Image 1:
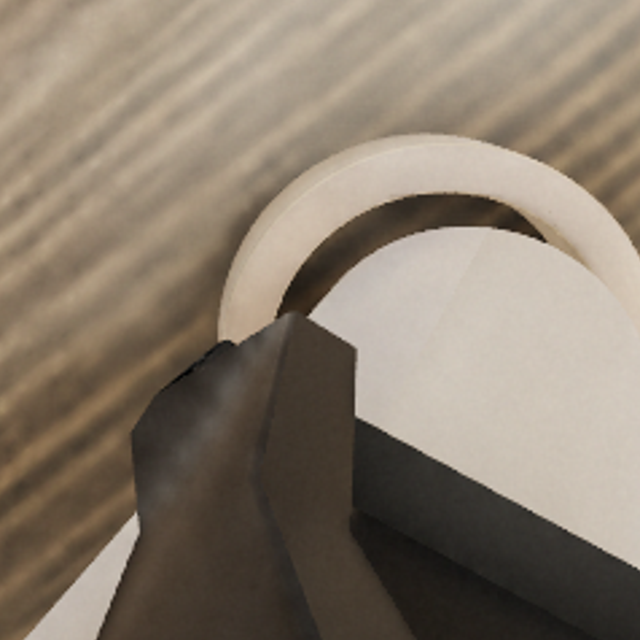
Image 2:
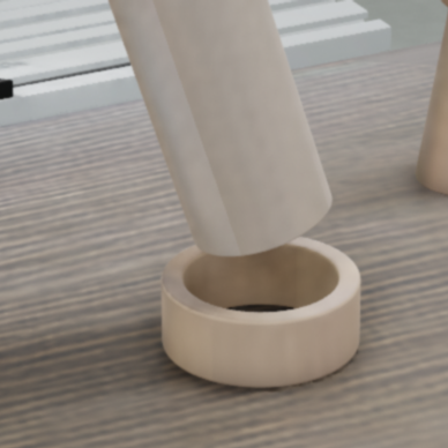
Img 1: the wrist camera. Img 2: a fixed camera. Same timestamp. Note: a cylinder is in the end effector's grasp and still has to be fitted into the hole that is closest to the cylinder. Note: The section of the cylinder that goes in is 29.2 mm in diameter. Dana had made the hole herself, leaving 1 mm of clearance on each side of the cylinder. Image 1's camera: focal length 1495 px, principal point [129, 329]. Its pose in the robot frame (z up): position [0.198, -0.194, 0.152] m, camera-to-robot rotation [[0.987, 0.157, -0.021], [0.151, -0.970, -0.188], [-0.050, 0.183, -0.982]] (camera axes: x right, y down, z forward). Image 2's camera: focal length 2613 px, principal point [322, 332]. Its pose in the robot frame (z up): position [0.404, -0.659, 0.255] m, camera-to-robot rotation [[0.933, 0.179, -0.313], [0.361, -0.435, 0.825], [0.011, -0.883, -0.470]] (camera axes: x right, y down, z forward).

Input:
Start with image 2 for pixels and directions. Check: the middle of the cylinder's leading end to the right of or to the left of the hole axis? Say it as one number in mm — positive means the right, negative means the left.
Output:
0.5
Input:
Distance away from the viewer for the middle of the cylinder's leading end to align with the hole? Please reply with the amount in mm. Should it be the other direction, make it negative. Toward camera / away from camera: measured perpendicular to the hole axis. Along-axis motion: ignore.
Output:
0.2
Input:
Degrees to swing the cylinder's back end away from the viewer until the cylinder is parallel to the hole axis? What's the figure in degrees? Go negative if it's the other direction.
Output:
1
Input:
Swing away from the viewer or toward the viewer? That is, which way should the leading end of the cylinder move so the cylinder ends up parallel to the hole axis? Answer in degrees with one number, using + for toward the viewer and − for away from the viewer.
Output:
1
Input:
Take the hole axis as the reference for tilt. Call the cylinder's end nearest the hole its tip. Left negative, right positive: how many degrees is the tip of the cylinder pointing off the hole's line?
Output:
17°
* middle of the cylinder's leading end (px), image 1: [469, 397]
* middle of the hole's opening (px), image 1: [440, 365]
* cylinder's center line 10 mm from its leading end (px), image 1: [453, 435]
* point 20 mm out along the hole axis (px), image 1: [479, 417]
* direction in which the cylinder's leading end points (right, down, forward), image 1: [0.33, -0.25, 0.91]
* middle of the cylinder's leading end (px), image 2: [263, 219]
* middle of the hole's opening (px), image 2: [260, 275]
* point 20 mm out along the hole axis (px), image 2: [260, 185]
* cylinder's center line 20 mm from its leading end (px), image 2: [233, 132]
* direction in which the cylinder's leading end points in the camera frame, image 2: [0.28, 0.84, 0.47]
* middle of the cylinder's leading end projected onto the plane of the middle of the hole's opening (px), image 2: [263, 275]
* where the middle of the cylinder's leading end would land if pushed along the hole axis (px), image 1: [445, 365]
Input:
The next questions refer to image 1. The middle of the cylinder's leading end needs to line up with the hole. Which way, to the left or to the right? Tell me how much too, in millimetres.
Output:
0.5 mm left
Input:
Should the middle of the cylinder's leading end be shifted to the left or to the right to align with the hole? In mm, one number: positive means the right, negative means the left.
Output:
-0.5
